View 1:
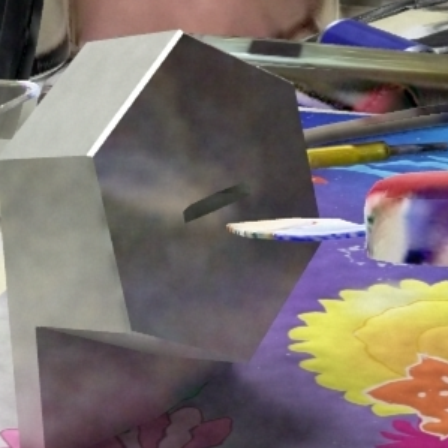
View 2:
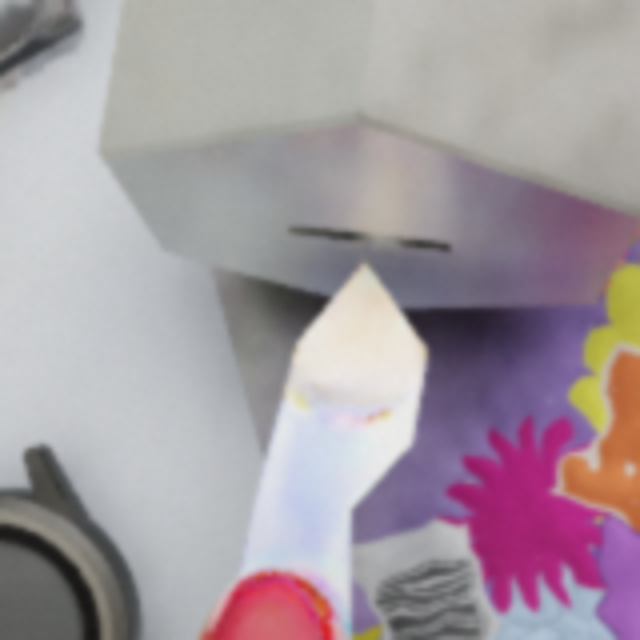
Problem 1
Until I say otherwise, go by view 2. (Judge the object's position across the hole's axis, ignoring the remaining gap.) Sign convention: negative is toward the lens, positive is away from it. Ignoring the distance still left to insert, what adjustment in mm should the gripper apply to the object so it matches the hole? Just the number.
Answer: -4.2
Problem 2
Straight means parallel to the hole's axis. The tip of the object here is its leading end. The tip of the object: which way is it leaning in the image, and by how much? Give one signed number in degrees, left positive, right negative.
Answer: 4°
